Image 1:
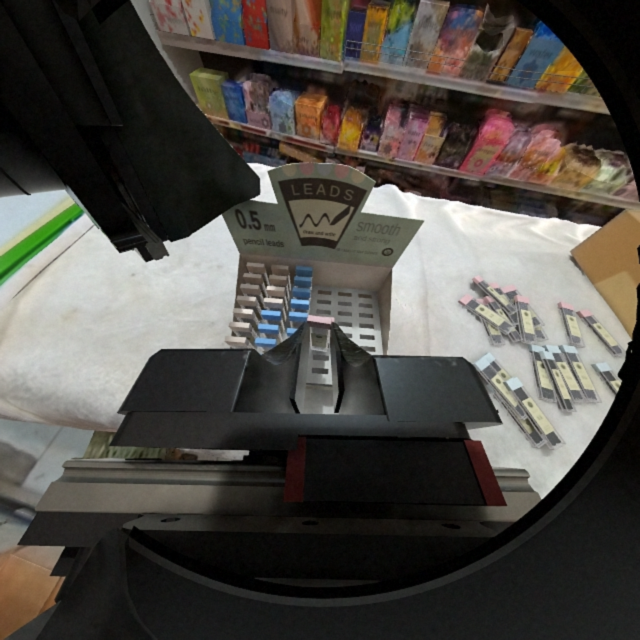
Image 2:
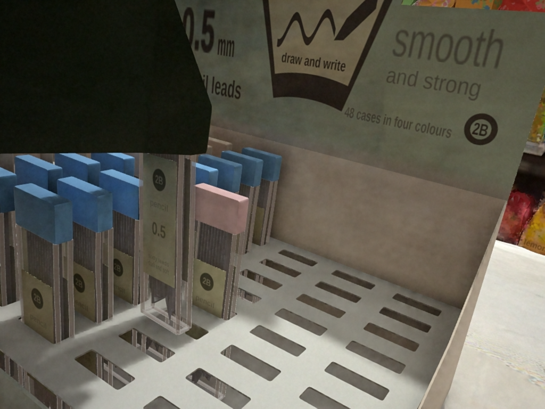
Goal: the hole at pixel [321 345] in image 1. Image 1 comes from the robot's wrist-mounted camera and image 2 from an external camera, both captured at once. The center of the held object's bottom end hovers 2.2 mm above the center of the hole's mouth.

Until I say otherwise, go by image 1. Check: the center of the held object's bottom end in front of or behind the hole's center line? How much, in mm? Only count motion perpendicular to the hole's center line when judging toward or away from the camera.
in front, 5.0 mm

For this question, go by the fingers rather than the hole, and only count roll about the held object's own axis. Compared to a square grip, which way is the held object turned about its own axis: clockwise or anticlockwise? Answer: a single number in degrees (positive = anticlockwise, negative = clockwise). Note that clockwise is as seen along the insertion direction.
-8.4

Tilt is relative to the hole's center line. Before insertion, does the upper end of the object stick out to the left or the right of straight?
left

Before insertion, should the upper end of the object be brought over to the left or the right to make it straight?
right

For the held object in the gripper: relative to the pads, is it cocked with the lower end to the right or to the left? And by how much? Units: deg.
left, 0.1°

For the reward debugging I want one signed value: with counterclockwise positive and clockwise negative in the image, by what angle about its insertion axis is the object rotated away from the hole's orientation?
-6.0°

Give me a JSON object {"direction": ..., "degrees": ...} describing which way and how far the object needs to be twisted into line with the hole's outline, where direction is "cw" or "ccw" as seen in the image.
{"direction": "ccw", "degrees": 6.0}
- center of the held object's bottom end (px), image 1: [319, 348]
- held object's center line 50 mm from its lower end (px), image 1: [319, 331]
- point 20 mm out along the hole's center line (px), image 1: [323, 339]
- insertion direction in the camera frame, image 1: [-0.07, 0.43, 0.90]
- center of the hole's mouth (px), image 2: [181, 324]
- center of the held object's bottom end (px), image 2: [165, 320]
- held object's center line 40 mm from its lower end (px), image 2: [166, 191]
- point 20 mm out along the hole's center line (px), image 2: [186, 265]
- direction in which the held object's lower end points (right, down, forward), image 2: [-0.08, 0.96, 0.28]
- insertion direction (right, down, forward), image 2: [-0.13, 0.94, 0.32]
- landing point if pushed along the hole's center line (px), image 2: [164, 327]
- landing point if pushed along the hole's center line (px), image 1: [319, 349]
